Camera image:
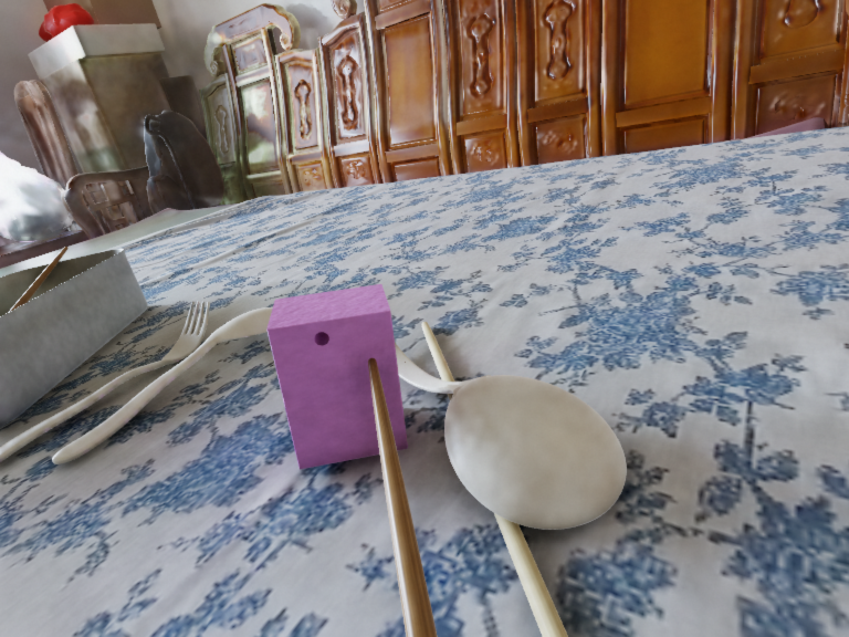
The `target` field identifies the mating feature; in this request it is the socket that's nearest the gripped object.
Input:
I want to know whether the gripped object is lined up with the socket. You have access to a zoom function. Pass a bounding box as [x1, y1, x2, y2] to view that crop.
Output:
[300, 290, 460, 450]
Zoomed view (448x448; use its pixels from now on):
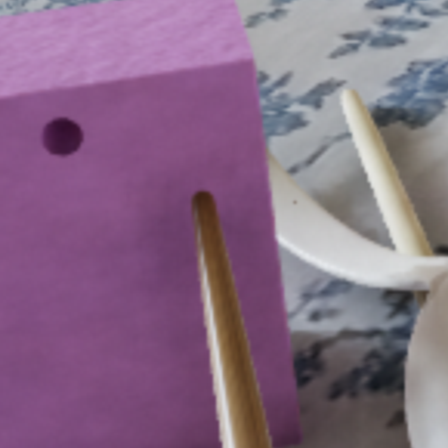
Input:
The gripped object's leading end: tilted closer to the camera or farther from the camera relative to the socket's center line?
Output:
closer
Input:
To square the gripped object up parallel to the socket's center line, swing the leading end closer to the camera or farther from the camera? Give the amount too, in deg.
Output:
farther, 9 degrees
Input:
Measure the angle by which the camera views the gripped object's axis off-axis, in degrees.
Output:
35 degrees
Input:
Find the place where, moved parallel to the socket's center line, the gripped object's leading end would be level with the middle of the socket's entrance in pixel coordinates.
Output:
(200, 186)
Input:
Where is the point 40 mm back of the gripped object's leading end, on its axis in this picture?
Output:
(242, 418)
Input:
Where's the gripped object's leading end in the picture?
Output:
(202, 197)
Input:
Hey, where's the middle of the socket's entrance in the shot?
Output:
(62, 137)
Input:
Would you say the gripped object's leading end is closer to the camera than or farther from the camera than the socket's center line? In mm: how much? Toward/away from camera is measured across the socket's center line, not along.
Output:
farther, 8.8 mm
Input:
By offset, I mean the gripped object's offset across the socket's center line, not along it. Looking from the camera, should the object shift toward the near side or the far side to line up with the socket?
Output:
Near side
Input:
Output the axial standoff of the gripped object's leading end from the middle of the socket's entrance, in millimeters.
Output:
3.1 mm
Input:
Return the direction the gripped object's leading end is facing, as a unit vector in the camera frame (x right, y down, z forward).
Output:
[-0.19, -0.50, 0.85]
